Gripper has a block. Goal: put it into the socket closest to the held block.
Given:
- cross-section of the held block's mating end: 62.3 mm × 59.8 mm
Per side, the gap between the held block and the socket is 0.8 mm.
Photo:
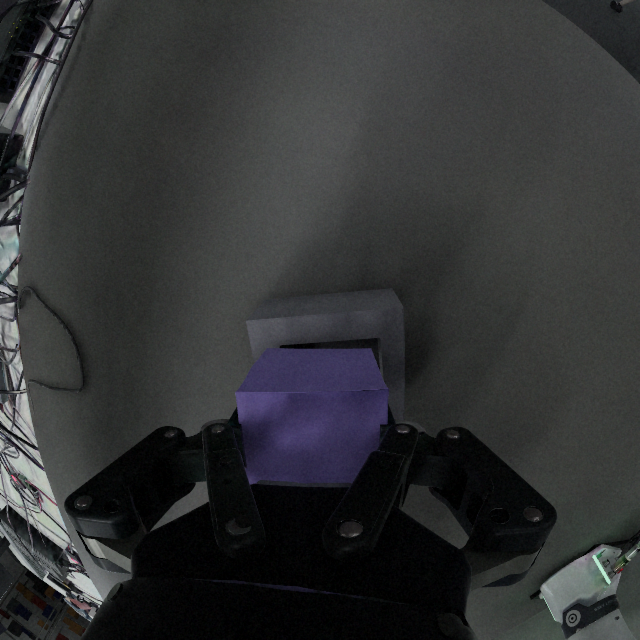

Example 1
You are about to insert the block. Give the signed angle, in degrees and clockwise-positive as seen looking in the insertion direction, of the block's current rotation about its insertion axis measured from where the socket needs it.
+5°

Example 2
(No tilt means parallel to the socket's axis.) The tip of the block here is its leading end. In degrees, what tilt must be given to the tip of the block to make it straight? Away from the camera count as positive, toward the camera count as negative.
-9°

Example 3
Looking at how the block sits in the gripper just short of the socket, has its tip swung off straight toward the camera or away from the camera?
Its tip has swung 9° away from the camera.

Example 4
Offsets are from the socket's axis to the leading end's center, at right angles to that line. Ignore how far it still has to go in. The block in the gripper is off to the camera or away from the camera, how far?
To the camera, 2 mm.

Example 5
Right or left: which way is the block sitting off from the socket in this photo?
left

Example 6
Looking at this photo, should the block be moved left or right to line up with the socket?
It should be moved right.
